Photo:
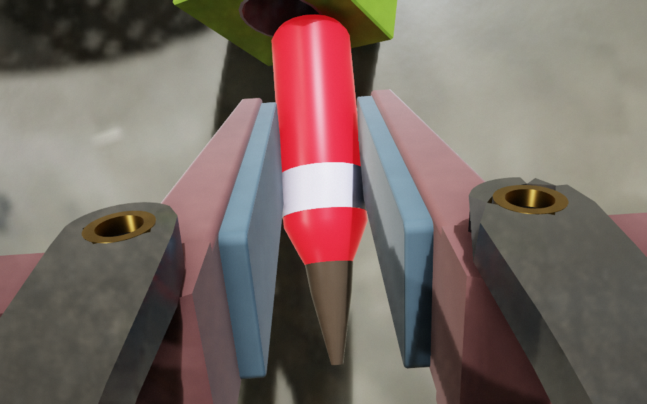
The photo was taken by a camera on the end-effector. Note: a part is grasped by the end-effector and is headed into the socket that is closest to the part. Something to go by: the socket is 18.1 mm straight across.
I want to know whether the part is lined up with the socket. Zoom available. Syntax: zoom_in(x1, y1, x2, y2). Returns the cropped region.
zoom_in(100, 0, 490, 390)
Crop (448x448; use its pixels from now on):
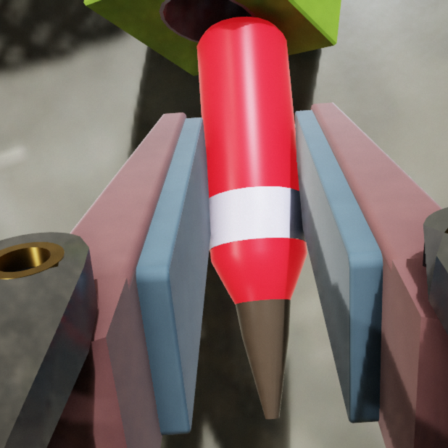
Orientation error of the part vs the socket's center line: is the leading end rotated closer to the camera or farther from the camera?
farther
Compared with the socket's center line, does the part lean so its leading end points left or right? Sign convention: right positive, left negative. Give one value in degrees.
-11
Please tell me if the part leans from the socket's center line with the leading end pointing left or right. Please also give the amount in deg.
left, 11 degrees
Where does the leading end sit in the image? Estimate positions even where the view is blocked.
(241, 37)
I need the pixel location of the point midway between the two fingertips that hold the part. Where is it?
(252, 168)
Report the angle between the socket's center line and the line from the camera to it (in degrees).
61 degrees
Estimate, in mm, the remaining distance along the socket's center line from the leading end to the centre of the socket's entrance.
3 mm
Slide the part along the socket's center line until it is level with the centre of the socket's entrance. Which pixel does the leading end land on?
(242, 25)
